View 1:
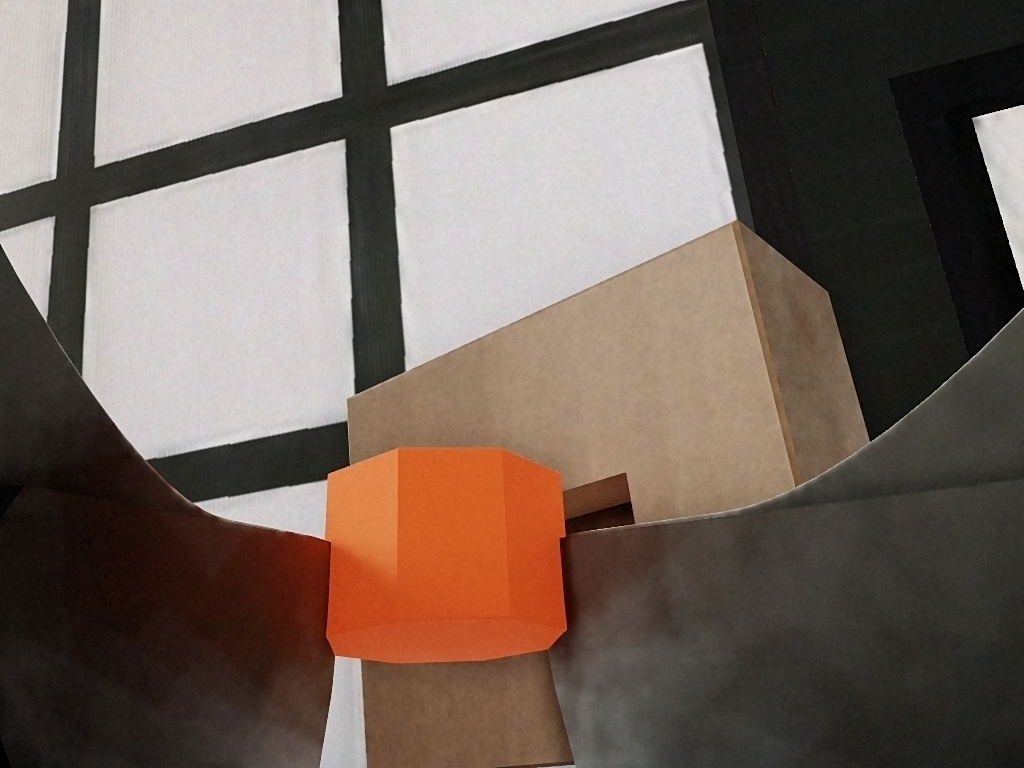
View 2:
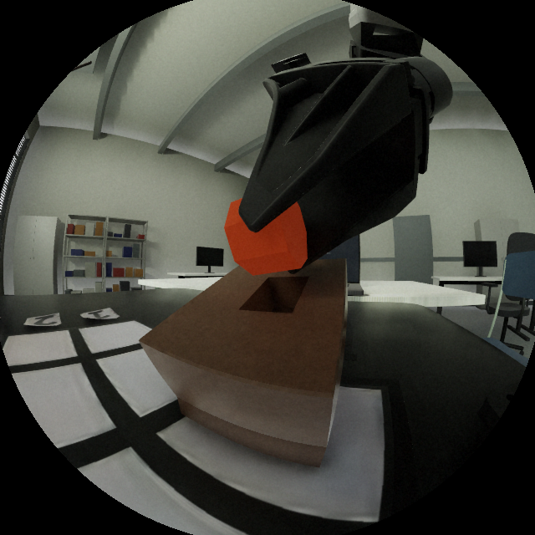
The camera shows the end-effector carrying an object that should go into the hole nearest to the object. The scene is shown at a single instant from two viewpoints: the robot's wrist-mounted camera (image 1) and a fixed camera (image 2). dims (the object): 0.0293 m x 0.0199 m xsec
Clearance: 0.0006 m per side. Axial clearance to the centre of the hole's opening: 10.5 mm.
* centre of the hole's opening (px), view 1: (552, 565)
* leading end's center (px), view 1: (515, 580)
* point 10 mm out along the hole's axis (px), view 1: (510, 561)
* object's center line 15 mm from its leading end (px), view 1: (443, 562)
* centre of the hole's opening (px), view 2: (277, 291)
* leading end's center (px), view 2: (280, 266)
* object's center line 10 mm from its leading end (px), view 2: (274, 242)
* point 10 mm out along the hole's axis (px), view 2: (273, 269)
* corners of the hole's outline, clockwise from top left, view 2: (268, 277), (309, 276), (292, 313), (238, 309)
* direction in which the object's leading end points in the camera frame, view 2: [0.27, 0.93, 0.24]
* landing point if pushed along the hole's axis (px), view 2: (284, 290)
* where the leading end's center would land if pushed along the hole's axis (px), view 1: (559, 583)
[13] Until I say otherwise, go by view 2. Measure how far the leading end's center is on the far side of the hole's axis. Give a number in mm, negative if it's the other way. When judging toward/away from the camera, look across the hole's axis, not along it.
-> -0.3
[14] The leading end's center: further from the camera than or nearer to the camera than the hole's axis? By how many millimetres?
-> nearer, 0.3 mm
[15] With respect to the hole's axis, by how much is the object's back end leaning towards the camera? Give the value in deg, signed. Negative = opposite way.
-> -4
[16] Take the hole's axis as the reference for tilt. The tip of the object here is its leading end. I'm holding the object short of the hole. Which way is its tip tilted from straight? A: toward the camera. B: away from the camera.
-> A
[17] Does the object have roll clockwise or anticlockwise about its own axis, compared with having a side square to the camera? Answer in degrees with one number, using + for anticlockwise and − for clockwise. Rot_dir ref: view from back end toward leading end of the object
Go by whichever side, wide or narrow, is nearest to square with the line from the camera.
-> -23
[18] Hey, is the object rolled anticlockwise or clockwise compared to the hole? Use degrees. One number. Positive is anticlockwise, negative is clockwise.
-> 0
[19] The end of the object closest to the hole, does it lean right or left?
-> It leans right.
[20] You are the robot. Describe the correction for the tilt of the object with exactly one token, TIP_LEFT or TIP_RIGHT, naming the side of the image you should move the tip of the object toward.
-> TIP_LEFT
